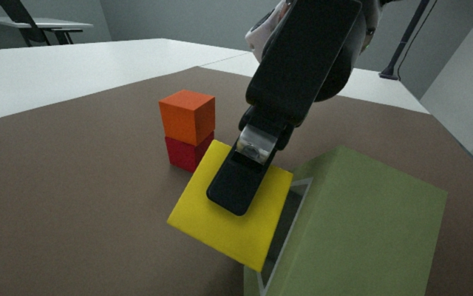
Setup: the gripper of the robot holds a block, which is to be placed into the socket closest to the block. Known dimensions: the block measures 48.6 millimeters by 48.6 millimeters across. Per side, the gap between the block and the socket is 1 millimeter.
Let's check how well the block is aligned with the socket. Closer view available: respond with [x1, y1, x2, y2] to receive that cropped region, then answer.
[160, 76, 380, 296]
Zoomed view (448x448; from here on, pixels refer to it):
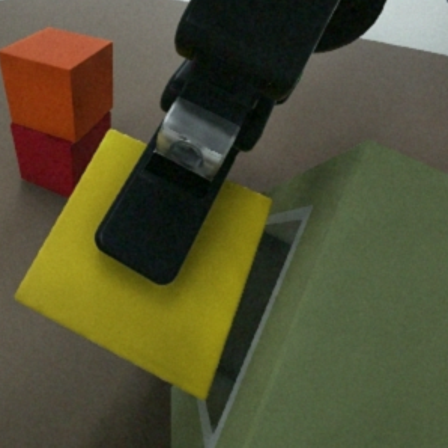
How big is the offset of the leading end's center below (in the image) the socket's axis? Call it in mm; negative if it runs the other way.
-0.4
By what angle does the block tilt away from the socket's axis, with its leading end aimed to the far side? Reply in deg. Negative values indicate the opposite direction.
0
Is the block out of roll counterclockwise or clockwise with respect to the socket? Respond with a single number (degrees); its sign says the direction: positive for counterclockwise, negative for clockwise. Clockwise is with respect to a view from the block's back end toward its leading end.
+9
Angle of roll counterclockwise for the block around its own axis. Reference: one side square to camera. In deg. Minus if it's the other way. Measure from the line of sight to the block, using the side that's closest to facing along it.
+5
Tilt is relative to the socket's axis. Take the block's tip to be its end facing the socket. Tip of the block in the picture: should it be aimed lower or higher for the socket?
lower
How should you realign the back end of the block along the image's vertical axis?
Tilt it up
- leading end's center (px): (223, 291)
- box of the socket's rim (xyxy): [196, 219, 302, 436]
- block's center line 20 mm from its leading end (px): (162, 261)
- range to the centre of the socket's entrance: 11.7 cm
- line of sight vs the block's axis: 80°
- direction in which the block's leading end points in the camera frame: [0.91, 0.40, -0.14]
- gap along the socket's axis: 5.3 mm
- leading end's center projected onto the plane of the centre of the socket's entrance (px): (239, 300)
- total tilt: 3°
